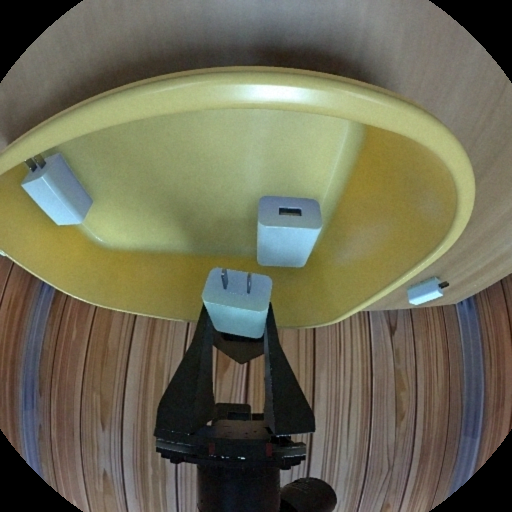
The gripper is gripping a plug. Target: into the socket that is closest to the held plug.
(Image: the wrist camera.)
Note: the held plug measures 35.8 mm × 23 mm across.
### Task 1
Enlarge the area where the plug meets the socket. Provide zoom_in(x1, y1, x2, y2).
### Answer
zoom_in(180, 260, 300, 380)
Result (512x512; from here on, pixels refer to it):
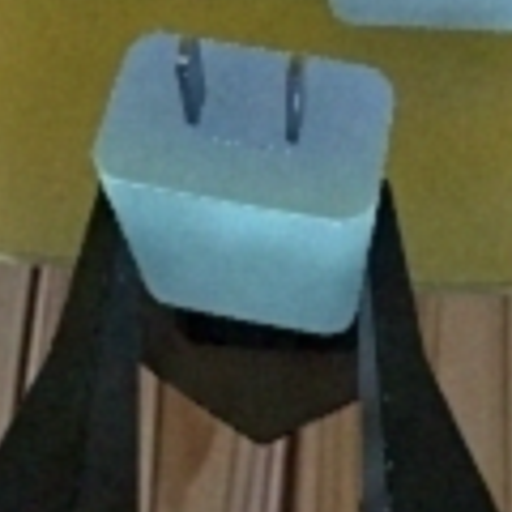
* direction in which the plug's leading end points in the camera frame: [-0.03, 0.62, 0.78]
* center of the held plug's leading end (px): (258, 258)
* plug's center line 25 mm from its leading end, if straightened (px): (246, 226)
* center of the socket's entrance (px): (271, 284)
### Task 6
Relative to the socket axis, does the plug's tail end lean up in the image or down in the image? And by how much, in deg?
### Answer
10.3° up
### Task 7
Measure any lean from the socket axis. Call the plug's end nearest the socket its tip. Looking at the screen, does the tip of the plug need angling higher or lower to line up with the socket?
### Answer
Higher
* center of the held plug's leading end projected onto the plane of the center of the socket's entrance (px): (271, 295)
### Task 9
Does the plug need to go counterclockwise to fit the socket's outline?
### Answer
Yes
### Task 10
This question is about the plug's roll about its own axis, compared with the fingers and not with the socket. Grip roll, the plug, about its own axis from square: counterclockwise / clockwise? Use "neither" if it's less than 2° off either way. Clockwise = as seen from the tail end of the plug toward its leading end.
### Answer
clockwise
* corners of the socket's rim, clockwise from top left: (183, 214), (370, 225), (364, 354), (171, 341)
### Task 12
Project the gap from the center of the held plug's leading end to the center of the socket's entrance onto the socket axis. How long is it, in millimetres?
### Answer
Hard to tell when looking along the axis: probably 28 to 49 mm. A look from the side would help.
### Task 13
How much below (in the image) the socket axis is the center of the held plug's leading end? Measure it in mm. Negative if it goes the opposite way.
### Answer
3
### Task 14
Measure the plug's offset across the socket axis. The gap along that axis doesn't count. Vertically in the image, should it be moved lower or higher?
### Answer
Higher
